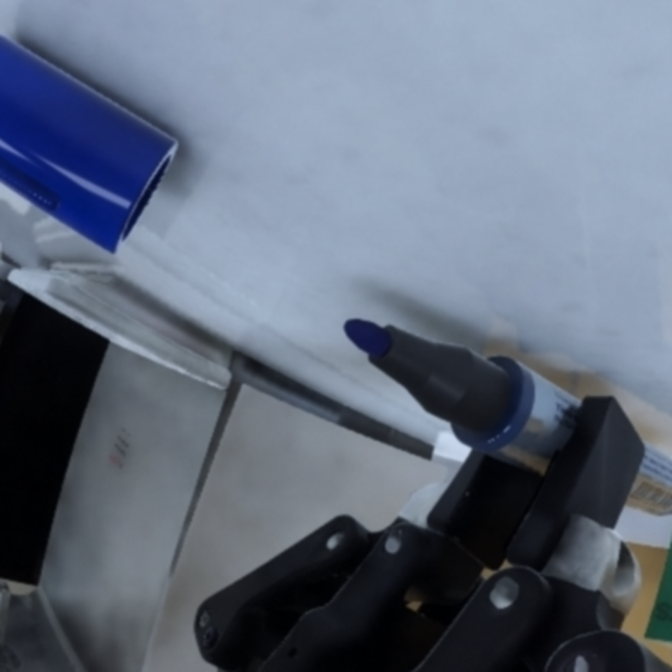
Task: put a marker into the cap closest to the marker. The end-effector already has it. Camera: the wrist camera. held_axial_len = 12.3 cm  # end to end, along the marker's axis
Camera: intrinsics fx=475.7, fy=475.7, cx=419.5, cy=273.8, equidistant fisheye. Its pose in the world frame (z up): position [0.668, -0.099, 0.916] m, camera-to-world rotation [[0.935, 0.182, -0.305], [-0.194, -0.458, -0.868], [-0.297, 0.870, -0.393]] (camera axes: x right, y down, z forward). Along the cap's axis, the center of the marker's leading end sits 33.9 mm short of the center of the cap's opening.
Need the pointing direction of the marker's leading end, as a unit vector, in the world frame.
[-0.64, 0.77, -0.04]
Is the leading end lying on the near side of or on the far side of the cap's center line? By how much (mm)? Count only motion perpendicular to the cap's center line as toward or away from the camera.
Can't tell exactly from this view: somewhere between 5.0 mm to the near side and 6.0 mm to the far side. I'd look again from closer, or from another side.
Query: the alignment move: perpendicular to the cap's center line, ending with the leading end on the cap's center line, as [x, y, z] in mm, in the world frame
[-1.9, -1.6, -2.5]
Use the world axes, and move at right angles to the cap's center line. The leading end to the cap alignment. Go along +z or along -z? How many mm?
-z, 2.5 mm
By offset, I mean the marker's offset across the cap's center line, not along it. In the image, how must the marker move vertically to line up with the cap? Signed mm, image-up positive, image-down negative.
+1.7 mm
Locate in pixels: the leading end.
(344, 323)
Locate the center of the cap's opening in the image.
(145, 197)
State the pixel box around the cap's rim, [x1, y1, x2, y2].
[121, 154, 170, 241]
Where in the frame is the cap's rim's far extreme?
(148, 200)
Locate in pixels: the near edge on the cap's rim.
(142, 194)
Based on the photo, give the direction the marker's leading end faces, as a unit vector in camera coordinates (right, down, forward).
[-0.74, -0.50, -0.46]
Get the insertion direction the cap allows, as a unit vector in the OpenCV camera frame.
[-0.75, -0.47, -0.47]
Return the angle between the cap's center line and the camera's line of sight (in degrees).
84.9°
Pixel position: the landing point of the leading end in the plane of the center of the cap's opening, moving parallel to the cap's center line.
(137, 208)
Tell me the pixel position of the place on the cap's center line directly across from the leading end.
(343, 309)
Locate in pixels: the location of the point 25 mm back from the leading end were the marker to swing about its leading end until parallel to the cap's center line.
(463, 382)
